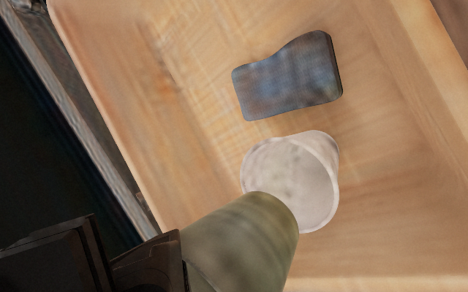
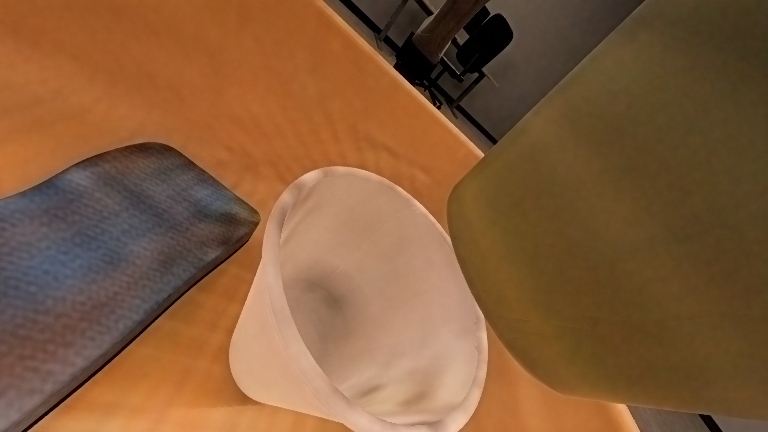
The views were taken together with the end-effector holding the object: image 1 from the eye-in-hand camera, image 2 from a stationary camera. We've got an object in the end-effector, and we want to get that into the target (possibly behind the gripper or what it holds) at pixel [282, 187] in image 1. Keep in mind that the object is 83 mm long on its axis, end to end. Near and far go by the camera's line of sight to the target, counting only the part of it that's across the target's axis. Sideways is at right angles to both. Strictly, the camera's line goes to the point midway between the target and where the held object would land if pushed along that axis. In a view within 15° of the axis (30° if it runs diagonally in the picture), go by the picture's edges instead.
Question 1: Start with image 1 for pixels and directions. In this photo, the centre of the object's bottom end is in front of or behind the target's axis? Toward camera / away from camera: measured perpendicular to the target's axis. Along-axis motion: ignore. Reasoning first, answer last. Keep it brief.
Image 1: leading end at (267, 220), target at (282, 187)
Image 2: leading end at (508, 271), target at (402, 266)
Let g be the gap along the axis, d the offset away from image 1's camera, and s the offset to the right in image 1
s ≈ 7.6 mm
In image 1 it looks 27.1 mm out along the axis: 0.57 g + 0.82 d - 0.03 s = 27.1
In image 2 it looks 22.8 mm out along the axis: 0.79 g - 0.22 d + 0.57 s = 22.8
Solving: g = 27.4 mm, d = 14.3 mm
Answer: Behind
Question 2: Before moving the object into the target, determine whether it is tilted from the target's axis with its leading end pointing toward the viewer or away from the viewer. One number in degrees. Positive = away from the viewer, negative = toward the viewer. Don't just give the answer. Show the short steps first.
If it were straight, the object would be seen about 43° from end-on
It's seen about 47° from end-on
Its back end leans 47 - 43 = 4° away from the viewer, so its leading end points toward the viewer
Answer: -4
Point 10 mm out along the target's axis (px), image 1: (277, 192)
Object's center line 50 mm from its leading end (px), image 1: (228, 266)
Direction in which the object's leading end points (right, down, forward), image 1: [0.58, -0.33, 0.75]
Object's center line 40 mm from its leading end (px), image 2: (734, 185)
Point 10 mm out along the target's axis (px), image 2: (424, 252)
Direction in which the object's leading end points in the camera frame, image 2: [-0.64, 0.49, 0.59]
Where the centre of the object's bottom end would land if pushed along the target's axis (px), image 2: (432, 306)
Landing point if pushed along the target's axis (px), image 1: (280, 203)
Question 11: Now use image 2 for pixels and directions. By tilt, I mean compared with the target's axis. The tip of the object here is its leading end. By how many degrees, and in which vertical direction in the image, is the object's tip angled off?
4° up
